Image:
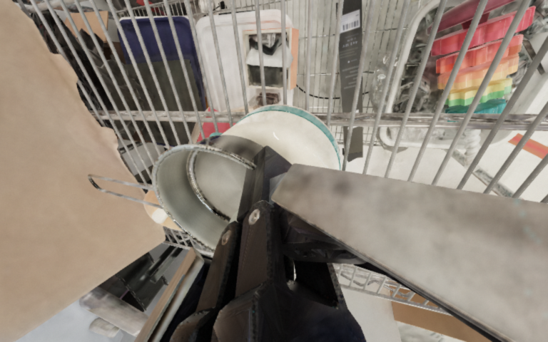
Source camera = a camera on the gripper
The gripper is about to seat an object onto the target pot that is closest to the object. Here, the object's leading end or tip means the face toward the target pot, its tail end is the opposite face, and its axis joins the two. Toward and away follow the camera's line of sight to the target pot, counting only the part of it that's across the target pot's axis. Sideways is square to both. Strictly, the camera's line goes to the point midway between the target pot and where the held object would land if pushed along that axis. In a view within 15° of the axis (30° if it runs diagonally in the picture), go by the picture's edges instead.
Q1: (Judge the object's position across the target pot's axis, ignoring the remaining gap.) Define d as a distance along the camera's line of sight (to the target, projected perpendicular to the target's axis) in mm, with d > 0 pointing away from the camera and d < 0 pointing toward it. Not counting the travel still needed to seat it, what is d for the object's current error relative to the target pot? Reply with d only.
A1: -10.2
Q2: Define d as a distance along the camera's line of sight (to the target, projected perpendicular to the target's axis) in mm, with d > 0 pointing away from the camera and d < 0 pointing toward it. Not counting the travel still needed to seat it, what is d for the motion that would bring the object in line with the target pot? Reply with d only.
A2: 10.2
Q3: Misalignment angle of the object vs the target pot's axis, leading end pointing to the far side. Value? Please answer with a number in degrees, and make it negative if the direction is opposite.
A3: -3
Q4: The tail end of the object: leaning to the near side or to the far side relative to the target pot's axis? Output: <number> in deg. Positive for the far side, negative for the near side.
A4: 3
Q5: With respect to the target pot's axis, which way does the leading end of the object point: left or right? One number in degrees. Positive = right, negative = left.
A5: 0
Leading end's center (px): (242, 188)
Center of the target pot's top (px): (264, 197)
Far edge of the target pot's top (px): (243, 229)
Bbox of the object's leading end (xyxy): [191, 134, 300, 227]
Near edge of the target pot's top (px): (296, 147)
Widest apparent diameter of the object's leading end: 119 px
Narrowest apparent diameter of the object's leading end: 80 px
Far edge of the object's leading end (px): (228, 217)
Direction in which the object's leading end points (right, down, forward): [0.30, -0.56, 0.78]
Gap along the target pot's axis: 14.0 mm
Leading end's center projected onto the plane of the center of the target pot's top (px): (249, 178)
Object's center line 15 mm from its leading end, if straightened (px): (233, 202)
